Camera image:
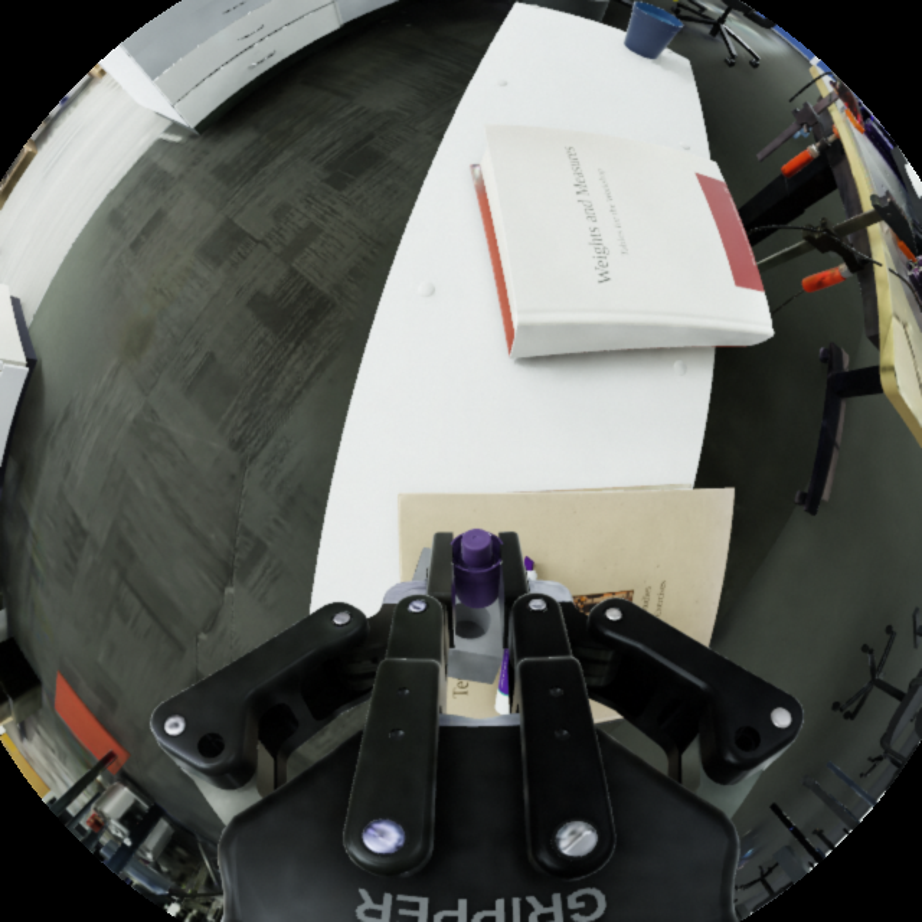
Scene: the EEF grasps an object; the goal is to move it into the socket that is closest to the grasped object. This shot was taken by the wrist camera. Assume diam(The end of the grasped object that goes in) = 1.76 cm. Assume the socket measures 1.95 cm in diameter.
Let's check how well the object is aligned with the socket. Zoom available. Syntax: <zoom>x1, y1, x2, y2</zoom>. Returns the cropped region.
<zoom>370, 530, 570, 730</zoom>
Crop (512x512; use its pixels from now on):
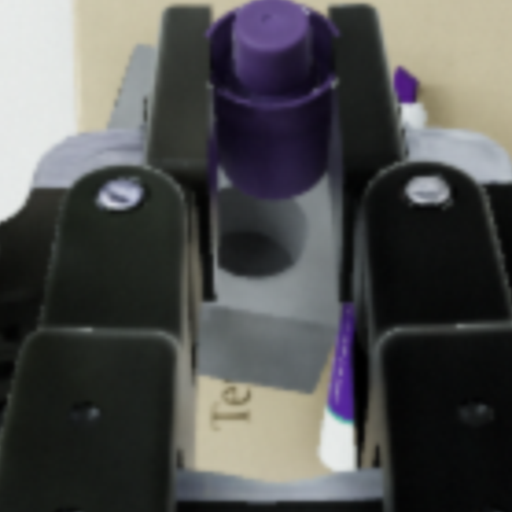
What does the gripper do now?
Tilt the object's rear end 6.1 deg right, pivoting on its leading end. Shift the object 1.5 mm left and 5.4 mm away from the camera. Then push it straight in.
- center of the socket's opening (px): (252, 229)
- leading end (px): (274, 155)
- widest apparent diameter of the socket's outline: 114 px
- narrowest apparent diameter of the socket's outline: 95 px
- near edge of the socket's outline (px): (243, 277)
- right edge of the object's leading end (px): (330, 160)
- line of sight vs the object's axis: 34.4 deg
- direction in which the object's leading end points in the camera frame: [0.04, 0.81, 0.58]
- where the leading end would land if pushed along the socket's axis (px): (256, 256)
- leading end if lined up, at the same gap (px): (269, 124)
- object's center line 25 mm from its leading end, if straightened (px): (294, 40)
